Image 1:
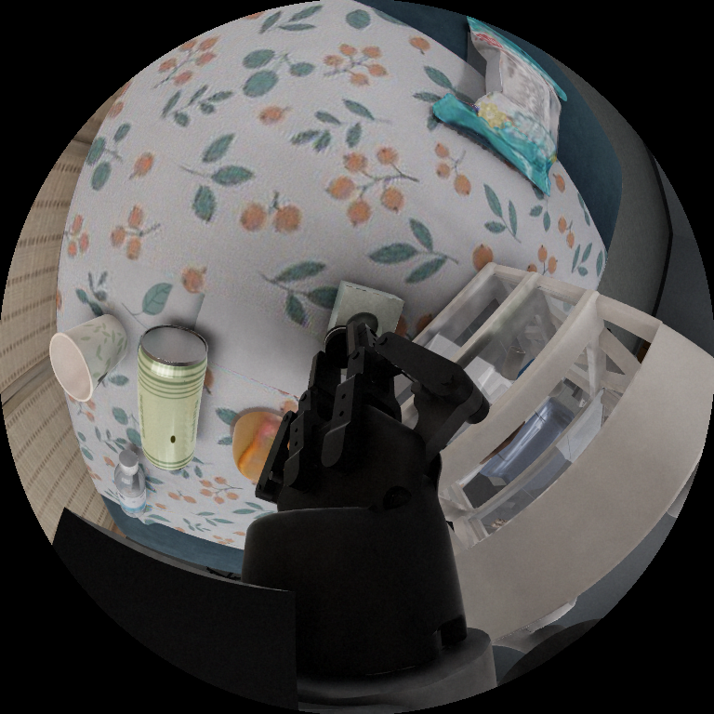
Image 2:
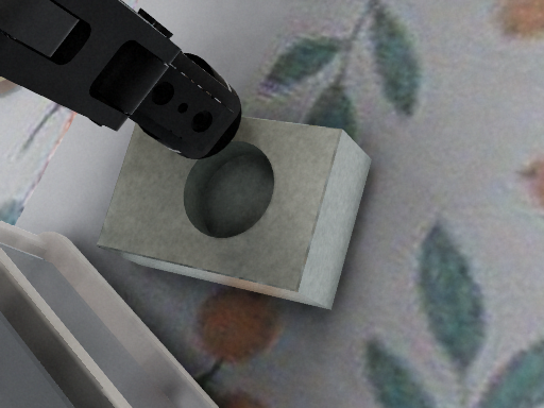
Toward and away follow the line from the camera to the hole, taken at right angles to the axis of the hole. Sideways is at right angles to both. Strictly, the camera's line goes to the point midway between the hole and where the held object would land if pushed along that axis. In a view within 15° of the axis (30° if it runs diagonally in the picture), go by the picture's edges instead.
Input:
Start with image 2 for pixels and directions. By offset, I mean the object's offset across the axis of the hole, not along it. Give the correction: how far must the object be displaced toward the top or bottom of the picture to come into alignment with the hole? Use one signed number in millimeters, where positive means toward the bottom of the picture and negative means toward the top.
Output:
+13.2 mm
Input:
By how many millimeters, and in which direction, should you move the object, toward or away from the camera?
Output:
15.0 mm toward the camera
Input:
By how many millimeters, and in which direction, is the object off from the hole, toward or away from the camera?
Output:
15.0 mm away from the camera
